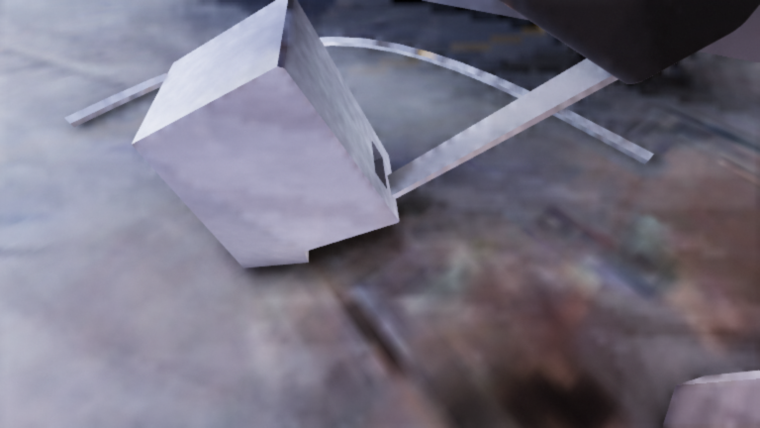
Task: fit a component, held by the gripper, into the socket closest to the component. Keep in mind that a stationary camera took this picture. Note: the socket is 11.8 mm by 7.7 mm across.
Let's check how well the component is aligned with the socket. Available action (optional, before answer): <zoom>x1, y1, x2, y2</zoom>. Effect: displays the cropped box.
<zoom>360, 120, 550, 310</zoom>
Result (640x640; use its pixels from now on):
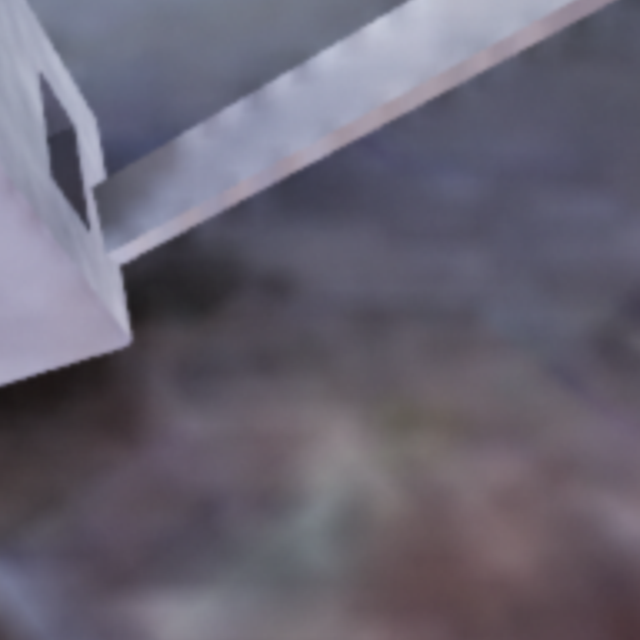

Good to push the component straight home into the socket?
Not yet. Tilt the component's tail end 9.1° down in the image and 10.0° farther from the camera, pivoting on its leading end. Turn it 6.4° clockwise, as seen from its tail end. Shift the component 6.5 mm up in the image and 6.6 mm farther from the camera. Then guide it straight in.
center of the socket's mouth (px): (64, 149)
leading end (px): (106, 225)
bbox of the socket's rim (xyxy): [37, 65, 91, 234]
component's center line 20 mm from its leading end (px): (361, 87)
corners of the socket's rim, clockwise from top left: (37, 65), (75, 126), (91, 234), (51, 177)
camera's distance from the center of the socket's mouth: 8.0 cm
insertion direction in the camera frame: [-0.91, 0.30, 0.28]
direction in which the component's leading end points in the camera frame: [-0.80, 0.40, 0.45]
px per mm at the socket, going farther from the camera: 2.9
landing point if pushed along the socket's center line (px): (73, 236)
